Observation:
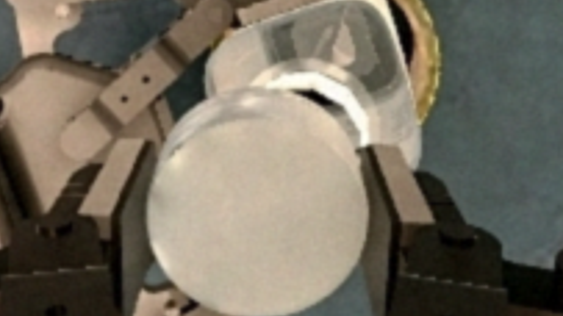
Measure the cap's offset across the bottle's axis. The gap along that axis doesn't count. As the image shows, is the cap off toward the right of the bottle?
No

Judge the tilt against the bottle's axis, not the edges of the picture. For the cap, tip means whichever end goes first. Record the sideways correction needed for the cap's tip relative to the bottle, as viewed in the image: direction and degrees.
Right, 8°

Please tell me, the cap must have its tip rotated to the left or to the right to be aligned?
To the right.

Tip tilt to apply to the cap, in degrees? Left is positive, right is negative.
-8°

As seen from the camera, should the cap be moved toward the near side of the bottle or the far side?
far

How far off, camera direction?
3 mm too close to the camera.

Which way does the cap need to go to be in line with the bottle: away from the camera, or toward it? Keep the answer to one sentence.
It needs to go away from the camera.
